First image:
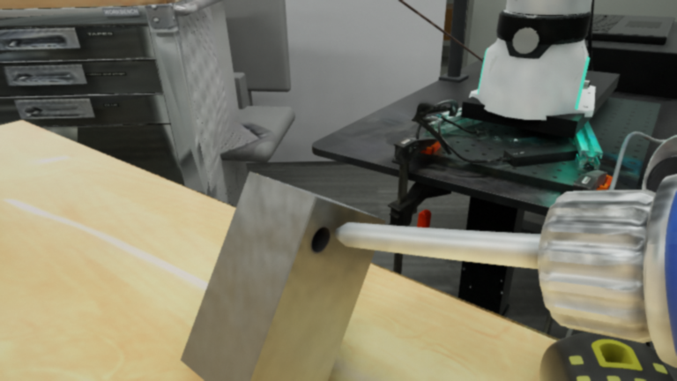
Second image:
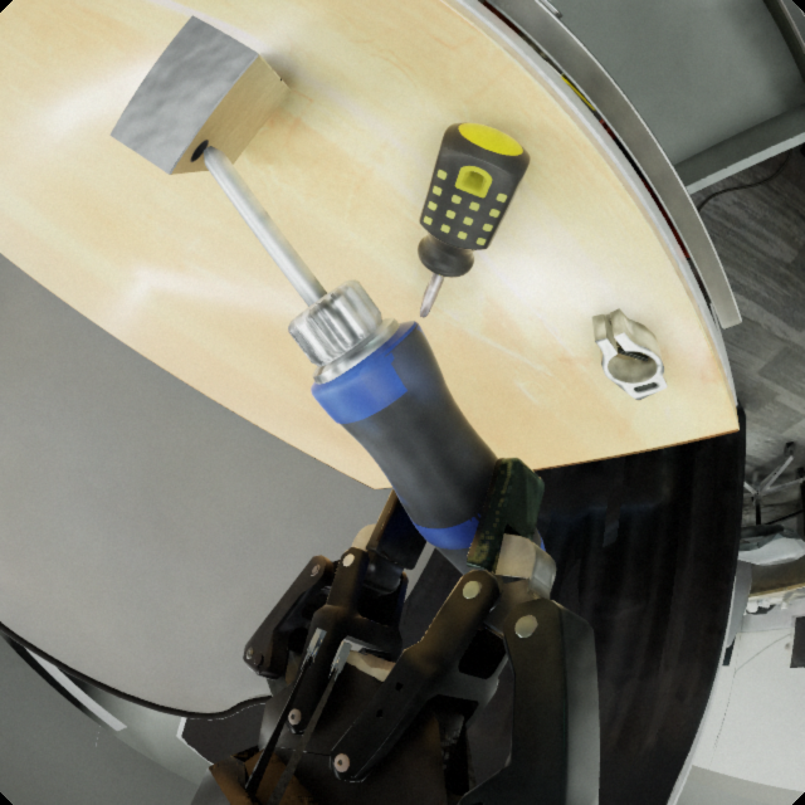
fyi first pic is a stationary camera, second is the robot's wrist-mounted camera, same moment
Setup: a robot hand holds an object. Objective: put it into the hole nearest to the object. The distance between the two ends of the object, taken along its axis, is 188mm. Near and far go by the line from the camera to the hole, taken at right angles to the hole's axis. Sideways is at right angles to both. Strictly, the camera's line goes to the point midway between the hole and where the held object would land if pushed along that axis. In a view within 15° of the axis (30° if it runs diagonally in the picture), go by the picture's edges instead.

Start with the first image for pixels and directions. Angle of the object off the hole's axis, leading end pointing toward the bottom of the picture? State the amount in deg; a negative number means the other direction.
11

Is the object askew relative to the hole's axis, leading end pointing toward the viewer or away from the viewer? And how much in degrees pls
Away, 17°

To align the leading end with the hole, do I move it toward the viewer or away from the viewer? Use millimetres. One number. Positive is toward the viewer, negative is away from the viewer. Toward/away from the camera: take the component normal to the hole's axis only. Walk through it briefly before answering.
The first image: leading end at (338, 233), hole at (320, 239)
The second image: leading end at (208, 149), hole at (199, 150)
Let g be the gap along the axis, d the offset away from the first image's camera, and s the offset downward in the first image
s ≈ -3.5 mm
In the first image it looks 3.7 mm out along the axis: 0.83 g + 0.56 d + 0.01 s = 3.7
In the second image it looks -1.7 mm across the axis (down is positive): -1.0 d - 0.08 s = -1.7
Solving: g = 3.2 mm, d = 2.0 mm
Answer: 2.0

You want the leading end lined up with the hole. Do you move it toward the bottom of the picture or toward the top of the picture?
Down

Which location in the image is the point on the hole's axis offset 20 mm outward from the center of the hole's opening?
(382, 267)

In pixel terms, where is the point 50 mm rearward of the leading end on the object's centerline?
(517, 250)

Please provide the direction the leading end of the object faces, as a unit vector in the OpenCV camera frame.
[-0.67, 0.01, 0.74]

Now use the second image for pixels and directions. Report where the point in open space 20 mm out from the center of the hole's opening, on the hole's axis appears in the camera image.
(249, 185)

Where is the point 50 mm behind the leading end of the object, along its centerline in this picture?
(299, 282)

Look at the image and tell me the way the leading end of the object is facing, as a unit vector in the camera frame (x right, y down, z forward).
[-0.54, -0.77, -0.33]

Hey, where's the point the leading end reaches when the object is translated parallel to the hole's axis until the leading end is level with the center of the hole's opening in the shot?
(200, 144)

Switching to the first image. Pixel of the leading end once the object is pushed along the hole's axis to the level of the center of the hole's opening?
(329, 229)
